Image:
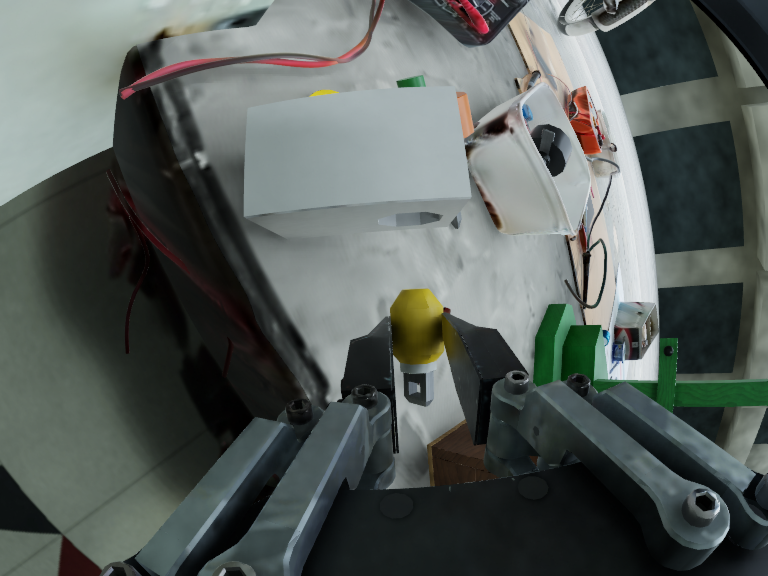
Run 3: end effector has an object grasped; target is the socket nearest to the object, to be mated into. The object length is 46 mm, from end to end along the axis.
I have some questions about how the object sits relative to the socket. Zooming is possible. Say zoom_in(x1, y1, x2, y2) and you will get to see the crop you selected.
zoom_in(270, 190, 570, 490)
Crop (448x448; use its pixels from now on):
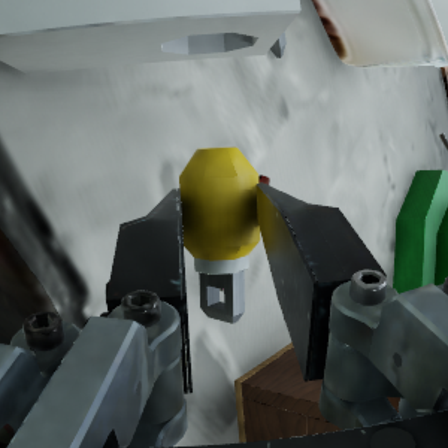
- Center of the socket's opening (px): (209, 44)
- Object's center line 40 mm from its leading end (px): (221, 297)
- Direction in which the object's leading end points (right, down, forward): [-0.04, -1.00, -0.01]
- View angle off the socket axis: 78°
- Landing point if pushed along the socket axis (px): (208, 42)
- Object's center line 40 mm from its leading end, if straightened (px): (226, 298)
